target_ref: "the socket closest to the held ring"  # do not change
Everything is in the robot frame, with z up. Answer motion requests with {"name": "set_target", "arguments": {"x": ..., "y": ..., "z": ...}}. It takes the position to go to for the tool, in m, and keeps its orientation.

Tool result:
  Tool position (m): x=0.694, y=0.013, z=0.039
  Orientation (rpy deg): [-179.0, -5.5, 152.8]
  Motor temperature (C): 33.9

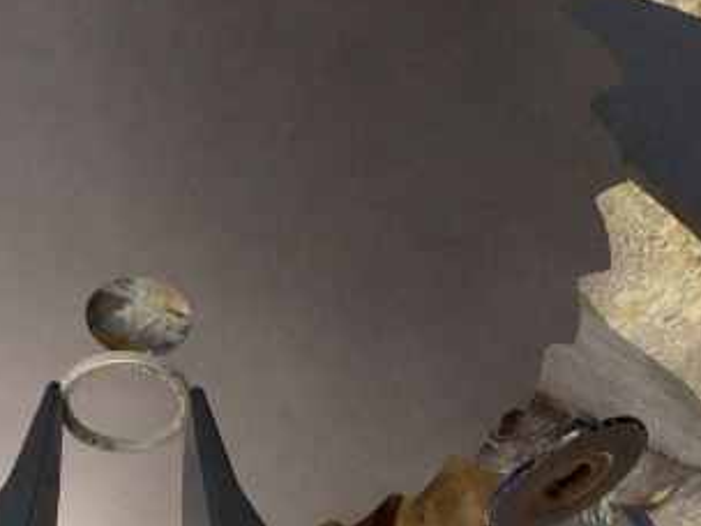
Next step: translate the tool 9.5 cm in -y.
{"name": "set_target", "arguments": {"x": 0.694, "y": -0.082, "z": 0.039}}

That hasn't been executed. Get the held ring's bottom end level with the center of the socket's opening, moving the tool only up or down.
{"name": "set_target", "arguments": {"x": 0.694, "y": 0.013, "z": 0.002}}
